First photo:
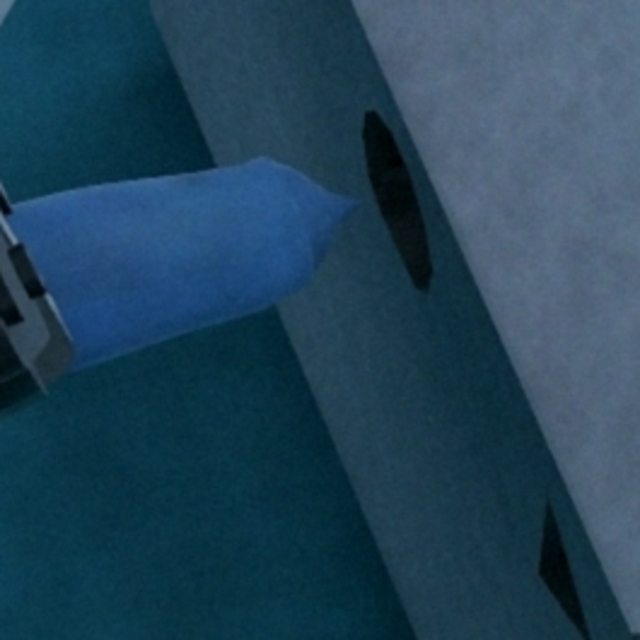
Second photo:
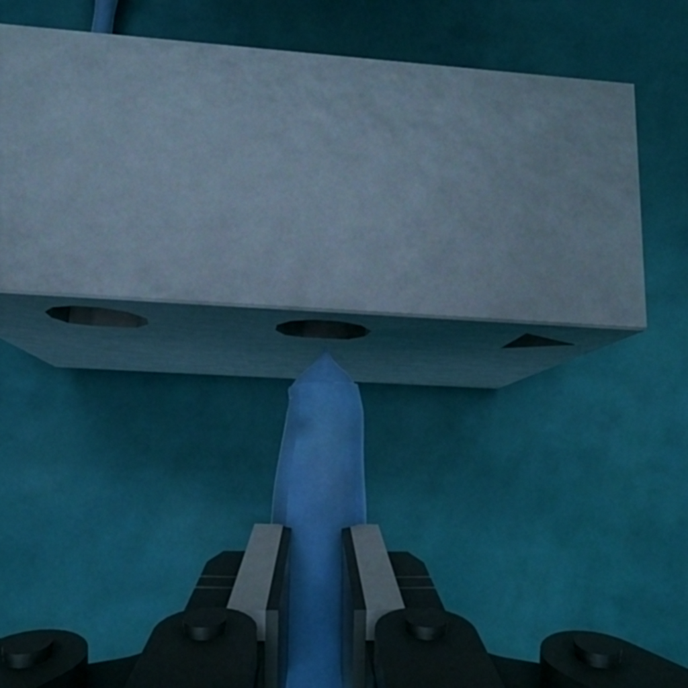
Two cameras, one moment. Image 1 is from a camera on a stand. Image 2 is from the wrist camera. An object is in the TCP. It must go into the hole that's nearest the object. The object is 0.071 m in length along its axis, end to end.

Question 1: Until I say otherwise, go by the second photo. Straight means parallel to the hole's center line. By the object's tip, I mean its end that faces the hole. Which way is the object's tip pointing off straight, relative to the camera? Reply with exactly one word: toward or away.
away

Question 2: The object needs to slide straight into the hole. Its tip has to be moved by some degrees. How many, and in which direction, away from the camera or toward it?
2.9 degrees, toward the camera.

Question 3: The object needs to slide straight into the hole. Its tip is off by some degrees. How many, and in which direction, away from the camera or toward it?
2.9 degrees, away from the camera.

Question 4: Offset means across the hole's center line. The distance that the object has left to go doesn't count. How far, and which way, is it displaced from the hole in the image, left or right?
0.6 mm right

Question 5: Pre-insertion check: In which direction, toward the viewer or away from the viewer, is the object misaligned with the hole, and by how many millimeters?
Toward the viewer, 2.8 mm
